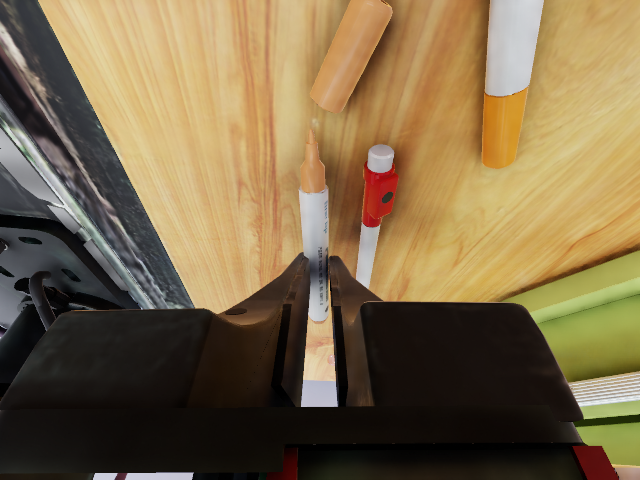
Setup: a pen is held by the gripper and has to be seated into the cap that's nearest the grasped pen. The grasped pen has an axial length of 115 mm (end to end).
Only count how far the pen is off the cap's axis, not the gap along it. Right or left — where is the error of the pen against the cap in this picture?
Left
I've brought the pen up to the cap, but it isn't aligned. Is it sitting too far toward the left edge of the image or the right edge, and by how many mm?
The left edge, 1 mm
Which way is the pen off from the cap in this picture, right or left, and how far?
Left, 1 mm
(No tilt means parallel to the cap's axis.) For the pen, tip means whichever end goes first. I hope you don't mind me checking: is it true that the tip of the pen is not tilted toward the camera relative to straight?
Yes
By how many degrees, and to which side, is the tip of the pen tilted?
28.4° to the left
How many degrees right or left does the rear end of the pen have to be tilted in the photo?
28.4° left.
